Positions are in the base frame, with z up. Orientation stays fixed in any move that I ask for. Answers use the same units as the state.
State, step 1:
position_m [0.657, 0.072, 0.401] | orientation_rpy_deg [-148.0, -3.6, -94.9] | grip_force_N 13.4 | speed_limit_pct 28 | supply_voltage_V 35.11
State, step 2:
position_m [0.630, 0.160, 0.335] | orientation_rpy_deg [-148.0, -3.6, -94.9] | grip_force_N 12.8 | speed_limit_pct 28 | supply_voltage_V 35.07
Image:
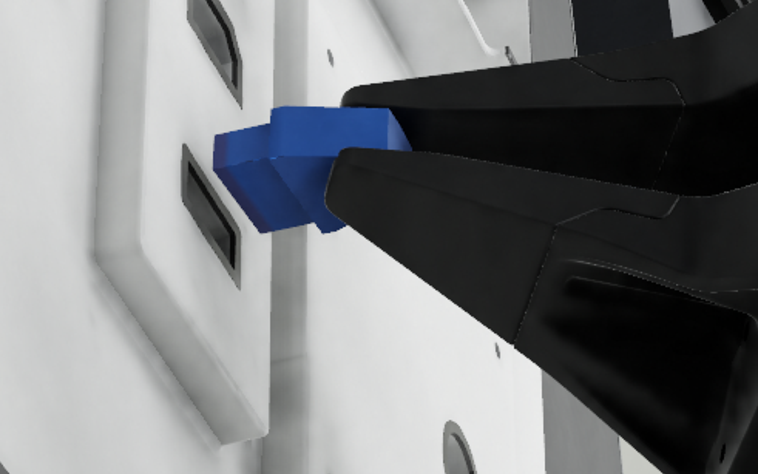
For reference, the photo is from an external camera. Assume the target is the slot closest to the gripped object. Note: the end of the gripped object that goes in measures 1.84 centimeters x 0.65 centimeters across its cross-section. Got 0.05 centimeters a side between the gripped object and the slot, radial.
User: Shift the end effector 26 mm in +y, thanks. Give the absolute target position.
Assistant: [0.630, 0.186, 0.335]

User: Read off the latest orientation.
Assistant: [-148.0, -3.6, -94.9]

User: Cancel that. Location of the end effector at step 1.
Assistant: [0.657, 0.072, 0.401]

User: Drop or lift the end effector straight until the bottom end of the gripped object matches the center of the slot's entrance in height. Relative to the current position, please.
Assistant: [0.000, 0.000, -0.005]
